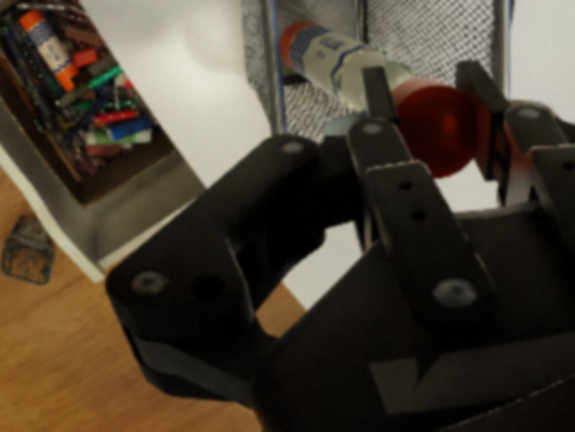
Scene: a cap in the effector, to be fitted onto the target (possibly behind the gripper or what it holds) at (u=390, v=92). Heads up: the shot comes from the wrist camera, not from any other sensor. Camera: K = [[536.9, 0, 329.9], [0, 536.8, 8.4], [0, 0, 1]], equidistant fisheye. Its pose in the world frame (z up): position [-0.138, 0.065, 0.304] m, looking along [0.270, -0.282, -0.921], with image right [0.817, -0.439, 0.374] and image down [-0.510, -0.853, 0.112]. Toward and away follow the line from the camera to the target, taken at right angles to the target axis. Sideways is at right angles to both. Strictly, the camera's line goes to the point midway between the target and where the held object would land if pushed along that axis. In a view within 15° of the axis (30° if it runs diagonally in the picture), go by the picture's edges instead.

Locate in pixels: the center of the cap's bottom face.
(422, 119)

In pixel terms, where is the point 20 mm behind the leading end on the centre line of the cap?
(434, 130)

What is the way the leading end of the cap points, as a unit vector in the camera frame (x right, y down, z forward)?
[-0.01, 0.04, 1.00]

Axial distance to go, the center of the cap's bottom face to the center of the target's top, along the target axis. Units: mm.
29.6 mm

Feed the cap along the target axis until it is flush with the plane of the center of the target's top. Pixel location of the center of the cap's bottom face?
(379, 96)

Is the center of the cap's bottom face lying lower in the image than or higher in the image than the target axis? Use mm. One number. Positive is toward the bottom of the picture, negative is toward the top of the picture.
3.0

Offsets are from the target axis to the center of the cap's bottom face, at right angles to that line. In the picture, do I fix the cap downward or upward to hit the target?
Fix it upward in the picture.

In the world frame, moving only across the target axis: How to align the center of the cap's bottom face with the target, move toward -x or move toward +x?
+x

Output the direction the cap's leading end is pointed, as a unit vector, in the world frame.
[0.24, -0.32, -0.92]

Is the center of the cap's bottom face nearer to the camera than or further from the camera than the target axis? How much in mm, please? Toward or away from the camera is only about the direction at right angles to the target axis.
Nearer, 3.5 mm

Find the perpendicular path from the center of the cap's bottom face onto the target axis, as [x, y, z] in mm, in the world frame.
[4.3, -1.5, 0.0]

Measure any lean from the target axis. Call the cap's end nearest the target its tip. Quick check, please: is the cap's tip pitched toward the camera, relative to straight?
No

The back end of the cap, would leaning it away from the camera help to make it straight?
Yes

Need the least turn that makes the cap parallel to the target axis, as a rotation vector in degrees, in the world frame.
[19, 14, 0]
